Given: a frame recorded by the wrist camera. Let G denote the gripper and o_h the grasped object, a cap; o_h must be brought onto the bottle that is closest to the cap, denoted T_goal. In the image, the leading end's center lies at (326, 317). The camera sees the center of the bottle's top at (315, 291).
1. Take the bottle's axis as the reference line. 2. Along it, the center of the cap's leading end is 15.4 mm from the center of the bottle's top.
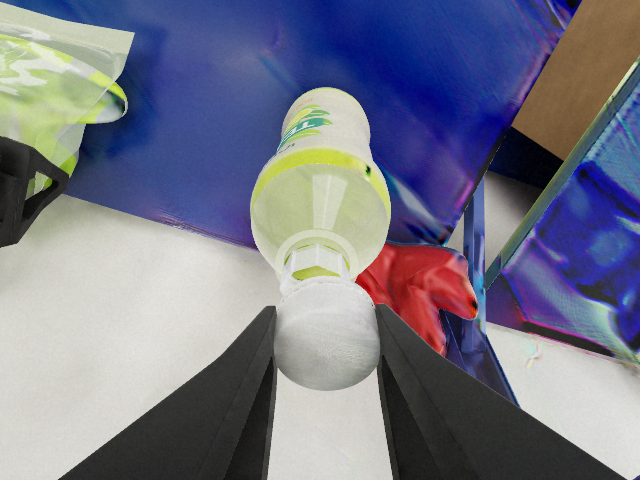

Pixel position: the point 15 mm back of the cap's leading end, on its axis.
(326, 351)
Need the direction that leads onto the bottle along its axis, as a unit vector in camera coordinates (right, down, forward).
[0.02, -0.52, 0.86]
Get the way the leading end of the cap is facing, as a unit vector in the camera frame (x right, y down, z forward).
[0.01, -0.46, 0.89]
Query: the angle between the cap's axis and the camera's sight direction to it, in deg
39 deg
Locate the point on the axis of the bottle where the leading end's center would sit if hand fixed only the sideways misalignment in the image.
(314, 321)
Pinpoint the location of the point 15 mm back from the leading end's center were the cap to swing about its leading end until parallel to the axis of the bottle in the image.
(326, 354)
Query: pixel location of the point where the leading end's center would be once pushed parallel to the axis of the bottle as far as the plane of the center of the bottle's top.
(326, 286)
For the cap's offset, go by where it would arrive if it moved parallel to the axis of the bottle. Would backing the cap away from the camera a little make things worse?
No
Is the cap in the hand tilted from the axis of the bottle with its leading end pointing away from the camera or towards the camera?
away
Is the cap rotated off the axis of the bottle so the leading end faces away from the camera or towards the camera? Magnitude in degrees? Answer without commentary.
away, 4 deg
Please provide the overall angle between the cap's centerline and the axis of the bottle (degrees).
4 deg
